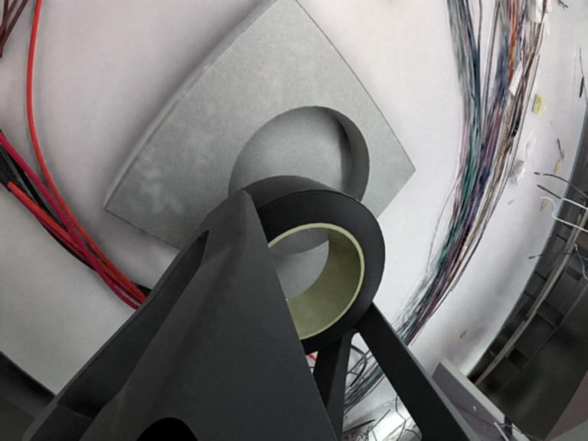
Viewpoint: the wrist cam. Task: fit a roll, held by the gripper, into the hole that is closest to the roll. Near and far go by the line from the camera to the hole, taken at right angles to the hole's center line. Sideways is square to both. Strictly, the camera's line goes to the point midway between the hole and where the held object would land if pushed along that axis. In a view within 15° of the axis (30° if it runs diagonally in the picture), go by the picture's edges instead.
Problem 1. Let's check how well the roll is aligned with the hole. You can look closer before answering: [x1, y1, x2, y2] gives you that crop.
[30, 30, 370, 370]
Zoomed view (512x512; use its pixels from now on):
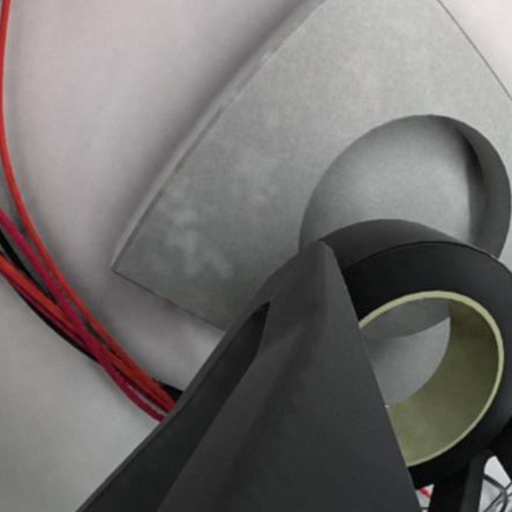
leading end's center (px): [378, 343]
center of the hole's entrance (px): [417, 236]
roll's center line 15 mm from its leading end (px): [405, 374]
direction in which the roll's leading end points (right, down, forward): [-0.40, -0.32, 0.86]
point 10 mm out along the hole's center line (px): [438, 252]
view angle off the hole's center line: 38°
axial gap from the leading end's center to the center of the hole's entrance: 14.8 mm
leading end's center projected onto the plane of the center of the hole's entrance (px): [354, 310]
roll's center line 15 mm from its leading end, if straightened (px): [409, 383]
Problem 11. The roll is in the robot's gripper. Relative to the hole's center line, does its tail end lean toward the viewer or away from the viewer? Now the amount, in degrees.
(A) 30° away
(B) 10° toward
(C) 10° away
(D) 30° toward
B
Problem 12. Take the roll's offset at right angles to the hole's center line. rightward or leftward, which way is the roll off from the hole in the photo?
leftward
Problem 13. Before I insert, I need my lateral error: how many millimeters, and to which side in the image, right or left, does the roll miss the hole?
24.4 mm, left
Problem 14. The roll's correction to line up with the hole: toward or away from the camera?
Toward
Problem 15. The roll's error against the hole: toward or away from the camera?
Away
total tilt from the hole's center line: 11°
